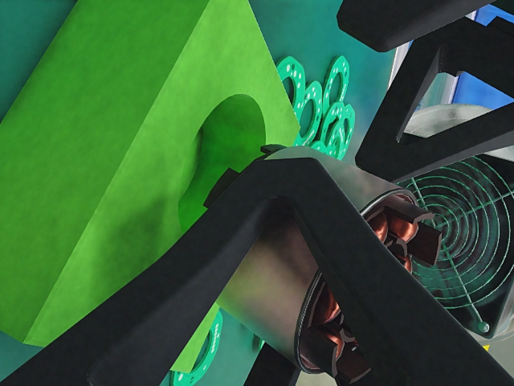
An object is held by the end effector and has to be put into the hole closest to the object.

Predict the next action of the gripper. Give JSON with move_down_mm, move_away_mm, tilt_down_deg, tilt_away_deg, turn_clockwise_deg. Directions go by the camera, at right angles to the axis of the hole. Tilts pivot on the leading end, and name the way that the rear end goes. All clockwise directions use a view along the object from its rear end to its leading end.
{"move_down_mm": -9.2, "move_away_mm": 11.2, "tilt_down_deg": -9, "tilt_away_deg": 12, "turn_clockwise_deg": 0}

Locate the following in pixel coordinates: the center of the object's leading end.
[253, 218]

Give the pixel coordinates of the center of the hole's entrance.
[227, 174]

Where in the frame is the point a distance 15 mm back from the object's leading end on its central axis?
[297, 244]

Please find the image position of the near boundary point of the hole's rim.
[186, 157]

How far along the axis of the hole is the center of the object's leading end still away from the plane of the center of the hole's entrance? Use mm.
17.1 mm

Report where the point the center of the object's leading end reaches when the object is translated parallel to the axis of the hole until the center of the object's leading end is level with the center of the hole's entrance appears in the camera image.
[198, 199]

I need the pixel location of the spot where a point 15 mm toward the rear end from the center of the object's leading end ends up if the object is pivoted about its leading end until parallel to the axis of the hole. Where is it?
[306, 237]
